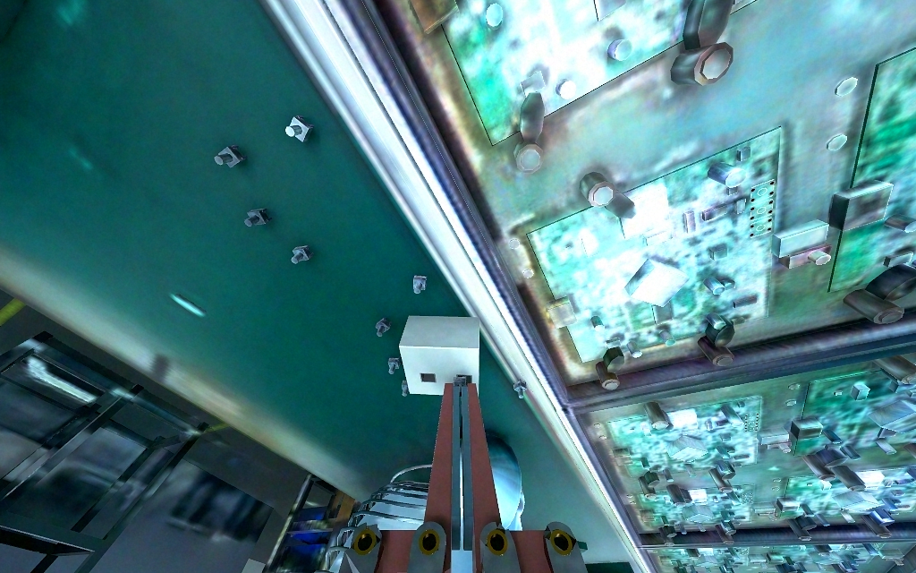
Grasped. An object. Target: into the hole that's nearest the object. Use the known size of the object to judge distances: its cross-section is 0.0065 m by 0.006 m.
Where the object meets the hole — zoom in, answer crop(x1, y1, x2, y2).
crop(420, 330, 520, 430)
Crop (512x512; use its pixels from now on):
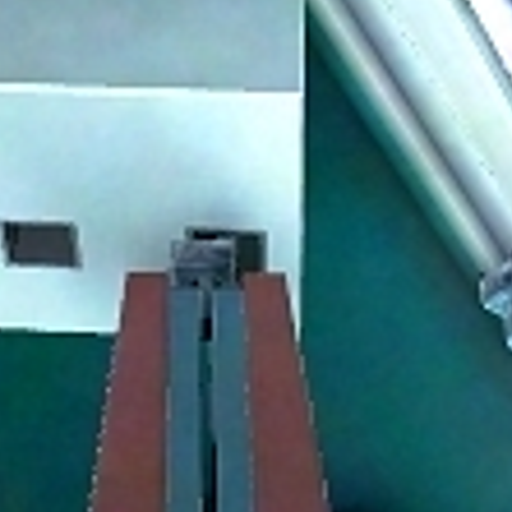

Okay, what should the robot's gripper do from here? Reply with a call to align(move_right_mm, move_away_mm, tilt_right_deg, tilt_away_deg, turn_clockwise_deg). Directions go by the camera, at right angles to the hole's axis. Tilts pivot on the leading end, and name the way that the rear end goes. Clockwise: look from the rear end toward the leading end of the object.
align(2.1, 2.4, -3, 11, 5)

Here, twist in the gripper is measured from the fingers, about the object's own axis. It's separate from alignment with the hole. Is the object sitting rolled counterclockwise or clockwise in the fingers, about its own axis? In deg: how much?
Hard to tell from this view: somewhere between 13° clockwise and 16° counterclockwise. A closer look or another angle would help.

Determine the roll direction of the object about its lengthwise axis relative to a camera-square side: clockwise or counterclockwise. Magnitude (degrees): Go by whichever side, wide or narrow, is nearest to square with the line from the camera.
Unclear from this view: somewhere between 10° clockwise and 19° counterclockwise. A closer look or another angle would help.

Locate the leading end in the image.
(207, 251)

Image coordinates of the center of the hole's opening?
(226, 252)

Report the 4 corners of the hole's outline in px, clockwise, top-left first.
(191, 230), (260, 233), (261, 274), (193, 271)

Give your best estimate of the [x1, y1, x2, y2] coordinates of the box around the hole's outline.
[191, 230, 261, 274]

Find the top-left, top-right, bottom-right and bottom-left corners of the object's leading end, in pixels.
(173, 234), (235, 230), (240, 268), (179, 273)

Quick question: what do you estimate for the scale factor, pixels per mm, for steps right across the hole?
9.4

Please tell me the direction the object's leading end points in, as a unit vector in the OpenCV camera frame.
[0.02, -0.42, 0.91]

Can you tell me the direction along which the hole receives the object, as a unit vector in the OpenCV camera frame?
[0.08, -0.58, 0.81]

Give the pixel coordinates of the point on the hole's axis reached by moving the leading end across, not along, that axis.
(225, 268)

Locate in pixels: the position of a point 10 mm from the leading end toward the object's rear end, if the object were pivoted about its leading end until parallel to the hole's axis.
(199, 336)

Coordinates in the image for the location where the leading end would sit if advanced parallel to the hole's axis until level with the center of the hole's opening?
(208, 236)

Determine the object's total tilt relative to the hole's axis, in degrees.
11°
